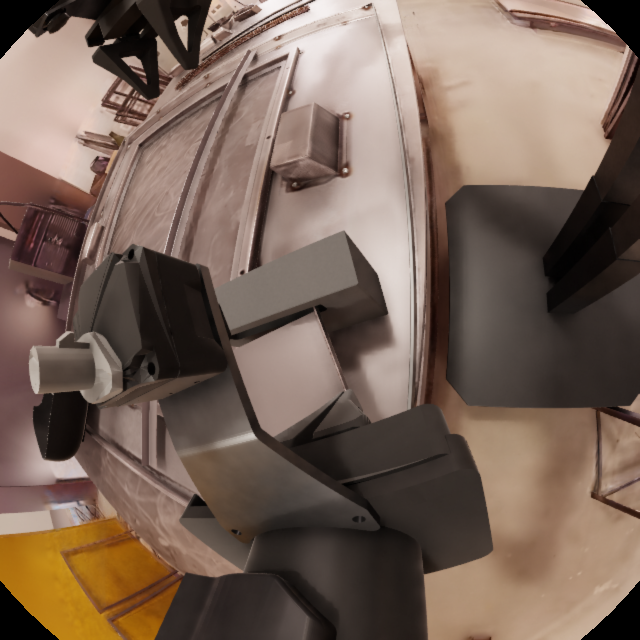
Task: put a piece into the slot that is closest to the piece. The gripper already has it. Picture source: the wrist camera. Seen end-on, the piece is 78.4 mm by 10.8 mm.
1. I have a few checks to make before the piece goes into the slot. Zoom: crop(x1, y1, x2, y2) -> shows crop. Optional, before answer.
crop(220, 280, 420, 480)
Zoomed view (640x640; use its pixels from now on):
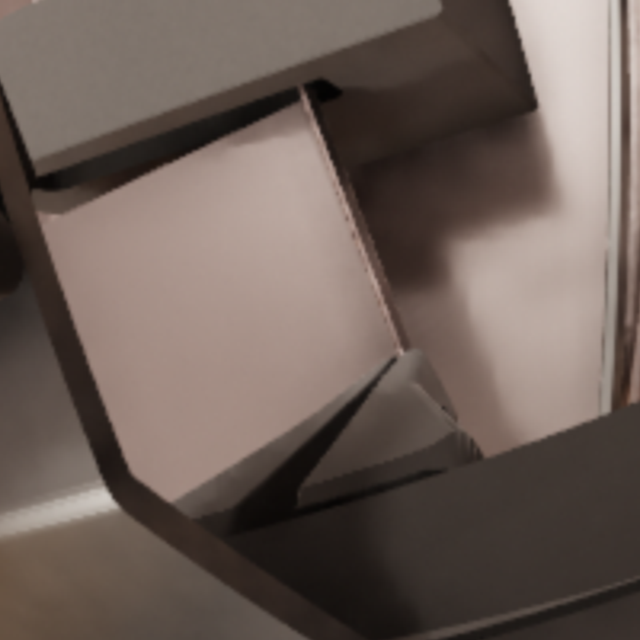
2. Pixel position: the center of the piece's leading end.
[150, 165]
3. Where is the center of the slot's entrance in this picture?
[170, 142]
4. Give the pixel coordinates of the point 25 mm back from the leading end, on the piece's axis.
[186, 275]
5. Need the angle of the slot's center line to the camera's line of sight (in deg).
73
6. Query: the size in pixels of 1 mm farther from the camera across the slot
1.4
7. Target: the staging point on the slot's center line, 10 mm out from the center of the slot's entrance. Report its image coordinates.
[177, 185]
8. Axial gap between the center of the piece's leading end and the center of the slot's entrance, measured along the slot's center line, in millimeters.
6 mm
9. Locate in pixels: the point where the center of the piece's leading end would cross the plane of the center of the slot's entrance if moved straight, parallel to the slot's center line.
[147, 139]
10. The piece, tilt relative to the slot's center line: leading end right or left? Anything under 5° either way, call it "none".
Left
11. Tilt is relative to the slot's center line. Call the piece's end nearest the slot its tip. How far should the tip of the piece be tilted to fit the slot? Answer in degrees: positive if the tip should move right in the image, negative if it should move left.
+9°
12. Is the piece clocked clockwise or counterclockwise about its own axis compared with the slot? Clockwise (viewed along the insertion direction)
Clockwise
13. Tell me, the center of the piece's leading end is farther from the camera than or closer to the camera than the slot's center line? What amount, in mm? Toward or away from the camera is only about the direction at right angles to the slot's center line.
Hard to tell from this view: probably between 13 mm closer and 3 mm closer. I'd look again from closer, or from another side.
